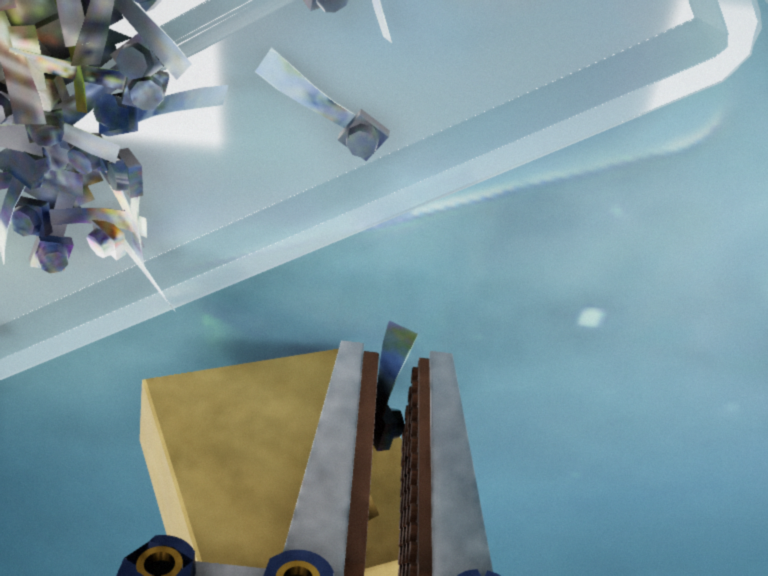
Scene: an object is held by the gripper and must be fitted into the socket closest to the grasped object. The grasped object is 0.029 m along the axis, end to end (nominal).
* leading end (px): (381, 437)
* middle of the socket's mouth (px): (344, 500)
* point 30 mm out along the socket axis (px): (371, 403)
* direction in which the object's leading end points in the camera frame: [-0.21, 0.80, 0.56]
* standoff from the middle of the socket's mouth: 16.5 mm
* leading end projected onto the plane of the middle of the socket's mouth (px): (366, 487)
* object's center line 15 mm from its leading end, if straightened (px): (396, 386)
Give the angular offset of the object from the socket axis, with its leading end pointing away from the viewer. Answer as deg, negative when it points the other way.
-4.6
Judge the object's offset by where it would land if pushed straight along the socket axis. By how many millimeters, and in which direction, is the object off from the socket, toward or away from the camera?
4.8 mm away from the camera
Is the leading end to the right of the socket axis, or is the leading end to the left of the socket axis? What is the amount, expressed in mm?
3.7 mm right
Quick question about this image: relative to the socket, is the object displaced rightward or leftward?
It's displaced rightward.
